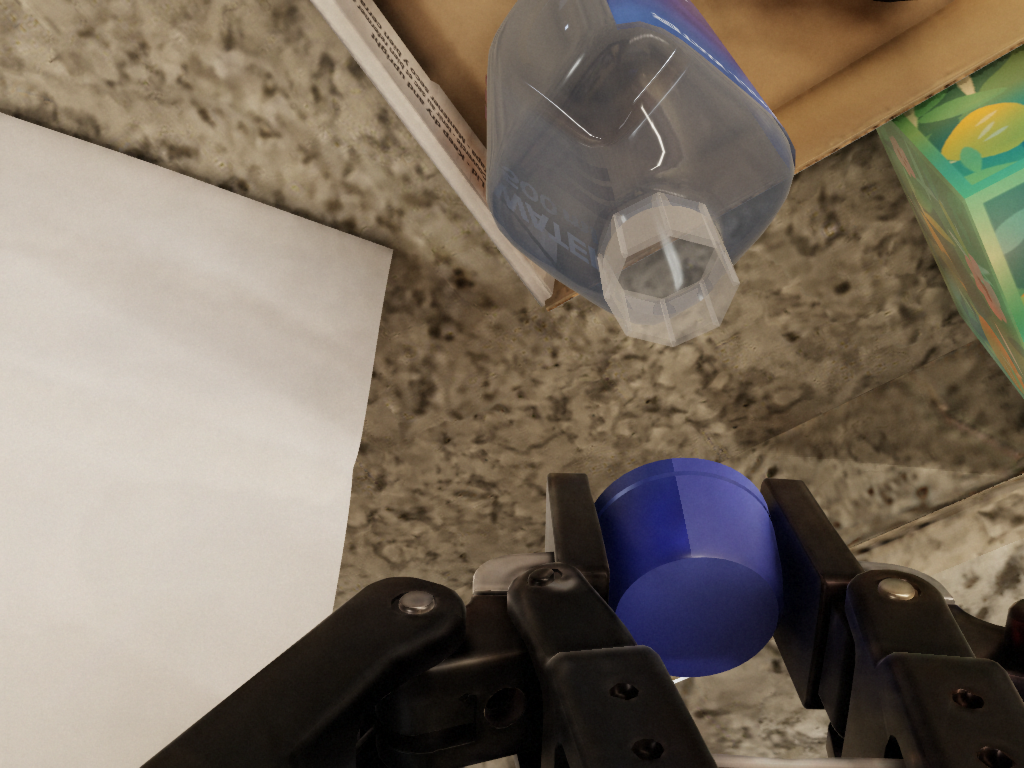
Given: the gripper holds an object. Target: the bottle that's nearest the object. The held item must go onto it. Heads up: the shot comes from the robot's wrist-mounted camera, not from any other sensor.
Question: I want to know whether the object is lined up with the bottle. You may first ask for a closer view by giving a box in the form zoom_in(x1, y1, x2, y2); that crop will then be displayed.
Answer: zoom_in(454, 198, 1024, 768)
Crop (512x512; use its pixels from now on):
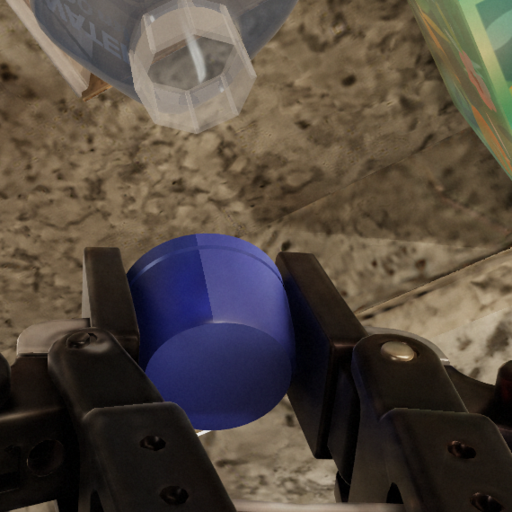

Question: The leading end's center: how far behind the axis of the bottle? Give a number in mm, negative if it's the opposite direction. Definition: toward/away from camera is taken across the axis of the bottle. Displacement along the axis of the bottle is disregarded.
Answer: 21.8

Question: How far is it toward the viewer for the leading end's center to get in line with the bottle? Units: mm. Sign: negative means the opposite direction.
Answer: 21.8

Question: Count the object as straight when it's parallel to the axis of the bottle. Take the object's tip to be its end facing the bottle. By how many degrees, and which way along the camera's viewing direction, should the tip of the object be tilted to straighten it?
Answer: 4.1° toward the camera

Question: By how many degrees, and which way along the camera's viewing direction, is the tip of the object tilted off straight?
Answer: 4.1° away from the camera

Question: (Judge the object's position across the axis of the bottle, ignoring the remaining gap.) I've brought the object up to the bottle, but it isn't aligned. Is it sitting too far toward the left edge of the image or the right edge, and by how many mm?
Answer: The left edge, 9.1 mm
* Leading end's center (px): (199, 297)
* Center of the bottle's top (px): (195, 82)
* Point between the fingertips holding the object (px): (194, 297)
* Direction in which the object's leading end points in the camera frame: [0.01, -0.51, 0.86]
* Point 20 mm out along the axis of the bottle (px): (209, 132)
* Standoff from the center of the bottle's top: 42.1 mm
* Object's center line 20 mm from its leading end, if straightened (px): (216, 378)
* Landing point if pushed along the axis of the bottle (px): (174, 171)
